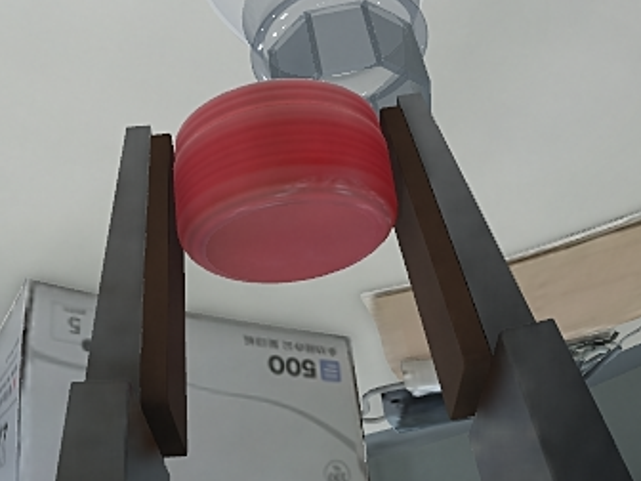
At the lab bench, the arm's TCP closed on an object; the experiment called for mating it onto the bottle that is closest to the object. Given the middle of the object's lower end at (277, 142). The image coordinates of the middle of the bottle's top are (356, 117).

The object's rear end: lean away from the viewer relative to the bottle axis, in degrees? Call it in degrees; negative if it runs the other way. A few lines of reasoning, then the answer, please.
Leading end at (277, 142)
10 mm back along its center line: (285, 196)
If it were straight, that would be at (284, 194)
The difference has a component of 2.6 px away from the viewer
At about 3.82 px/mm, that's 2.6 / 3.82 = 0.7 mm
Its rear end leans asin(0.7 / 10) = 4° that way, so its leading end points toward the viewer
Answer: 4
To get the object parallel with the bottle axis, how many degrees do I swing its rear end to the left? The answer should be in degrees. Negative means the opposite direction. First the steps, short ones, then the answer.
Leading end at (277, 142)
10 mm back along its center line: (285, 196)
If it were straight, that would be at (284, 194)
The difference has a component of 0.1 px to the right
At about 6.85 px/mm, that's 0.1 / 6.85 = 0.0 mm
Its rear end leans asin(0.0 / 10) = 0° that way
Answer: 0
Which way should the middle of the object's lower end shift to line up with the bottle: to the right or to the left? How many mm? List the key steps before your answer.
Leading end at (277, 142), bottle at (356, 117)
Gap along the axis ≈ 5.1 mm
Pushed straight on, it lands at (274, 117)
Its miss has a component of 80.6 px to the left
Scale that way ≈ 6.23 px/mm
Offset = 80.6 / 6.23 = 12.9 mm
Answer: 12.9 mm right
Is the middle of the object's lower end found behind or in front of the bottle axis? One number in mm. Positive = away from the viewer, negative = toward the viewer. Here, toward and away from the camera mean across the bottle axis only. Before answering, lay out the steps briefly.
Leading end at (277, 142), bottle at (356, 117)
Gap along the axis ≈ 5.1 mm
Pushed straight on, it lands at (274, 117)
Its miss has a component of 14.8 px toward the viewer
Scale that way ≈ 3.95 px/mm
Offset = 14.8 / 3.95 = 3.7 mm
Answer: -3.7
